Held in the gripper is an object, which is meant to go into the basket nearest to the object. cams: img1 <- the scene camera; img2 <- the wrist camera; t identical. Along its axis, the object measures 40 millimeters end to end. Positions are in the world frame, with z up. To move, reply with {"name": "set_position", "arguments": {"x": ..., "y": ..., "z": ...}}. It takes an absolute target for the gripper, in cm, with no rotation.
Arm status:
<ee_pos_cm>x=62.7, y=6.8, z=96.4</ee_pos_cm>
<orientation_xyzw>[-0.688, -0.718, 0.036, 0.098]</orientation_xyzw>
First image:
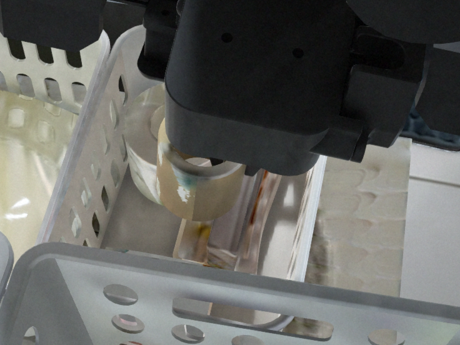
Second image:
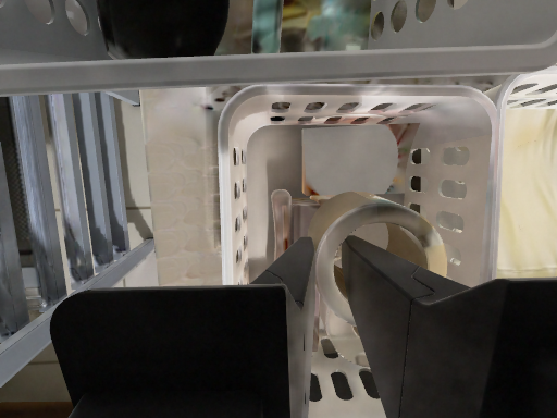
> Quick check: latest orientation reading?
[-0.688, -0.718, 0.036, 0.098]
